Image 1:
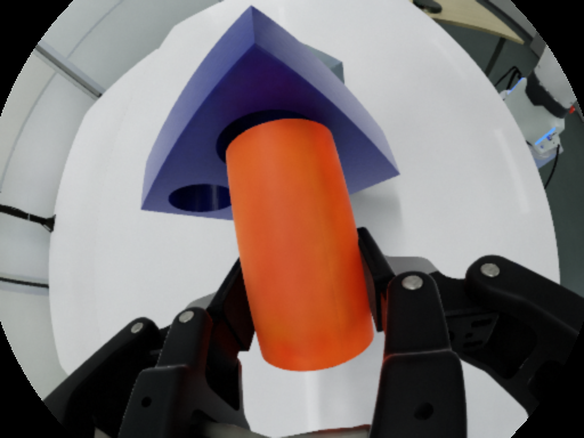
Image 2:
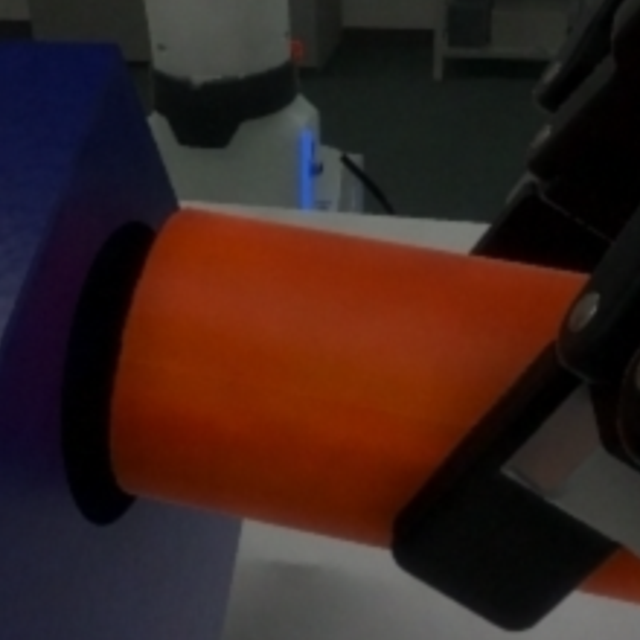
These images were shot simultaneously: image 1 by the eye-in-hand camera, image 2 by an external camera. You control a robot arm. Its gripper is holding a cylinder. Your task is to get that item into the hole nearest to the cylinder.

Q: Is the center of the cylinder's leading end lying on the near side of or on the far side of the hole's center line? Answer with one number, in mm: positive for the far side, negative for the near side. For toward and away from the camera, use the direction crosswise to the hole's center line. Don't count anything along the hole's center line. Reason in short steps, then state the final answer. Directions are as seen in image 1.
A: Image 1: leading end at (279, 149), hole at (269, 146)
Image 2: leading end at (161, 346), hole at (127, 368)
Let g be the gap along the axis, d the offset away from image 1's camera, and s the offset to the right in image 1
s ≈ 4.4 mm
In image 1 it looks 1.8 mm out along the axis: 0.81 g + 0.58 d - 0.02 s = 1.8
In image 2 it looks -3.9 mm across the axis (down is positive): 0.92 d - 0.39 s = -3.9
Solving: g = 4.0 mm, d = -2.4 mm
Answer: -2.4
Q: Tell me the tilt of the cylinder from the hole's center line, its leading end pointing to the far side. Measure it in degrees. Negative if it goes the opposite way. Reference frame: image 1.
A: -7
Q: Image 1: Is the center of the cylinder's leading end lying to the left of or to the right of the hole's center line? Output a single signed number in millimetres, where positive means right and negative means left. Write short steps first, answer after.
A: Leading end at (279, 149), hole at (269, 146)
Gap along the axis ≈ 4.0 mm
Pushed straight in, it lands at (278, 142)
Its miss has a component of 10.2 px right
Scale that way ≈ 2.3 px/mm
Offset = 10.2 / 2.3 = 4.4 mm
Answer: 4.4
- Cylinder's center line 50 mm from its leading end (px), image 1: (303, 269)
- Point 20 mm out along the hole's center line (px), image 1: (274, 187)
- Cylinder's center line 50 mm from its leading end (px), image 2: (476, 407)
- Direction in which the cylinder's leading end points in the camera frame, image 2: [-0.98, -0.16, 0.14]
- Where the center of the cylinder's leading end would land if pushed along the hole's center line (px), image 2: (137, 344)
